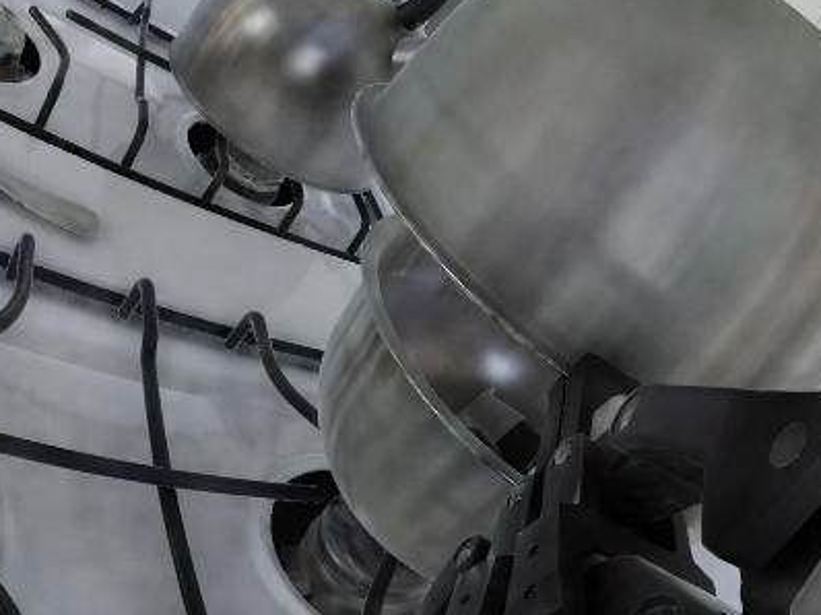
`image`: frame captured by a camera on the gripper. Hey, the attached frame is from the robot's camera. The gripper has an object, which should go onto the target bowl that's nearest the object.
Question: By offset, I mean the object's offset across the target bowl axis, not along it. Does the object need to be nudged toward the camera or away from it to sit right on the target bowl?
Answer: Toward it
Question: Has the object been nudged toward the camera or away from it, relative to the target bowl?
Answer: Away from it
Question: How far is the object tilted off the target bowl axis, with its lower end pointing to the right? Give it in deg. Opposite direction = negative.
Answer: 0
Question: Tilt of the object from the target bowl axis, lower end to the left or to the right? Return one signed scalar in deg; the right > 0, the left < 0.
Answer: 0
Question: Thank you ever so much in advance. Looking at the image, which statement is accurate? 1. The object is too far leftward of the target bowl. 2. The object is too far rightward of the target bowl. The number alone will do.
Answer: 1
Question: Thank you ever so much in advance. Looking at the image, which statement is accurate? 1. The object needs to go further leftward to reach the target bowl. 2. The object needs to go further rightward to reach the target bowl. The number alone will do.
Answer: 2
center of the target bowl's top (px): (562, 361)
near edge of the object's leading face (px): (503, 331)
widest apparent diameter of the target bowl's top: 462 px
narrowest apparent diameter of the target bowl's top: 188 px
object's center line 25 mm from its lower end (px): (628, 209)
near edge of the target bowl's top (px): (486, 459)
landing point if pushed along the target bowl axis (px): (532, 321)
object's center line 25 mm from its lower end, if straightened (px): (629, 209)
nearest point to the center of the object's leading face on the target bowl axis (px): (621, 295)
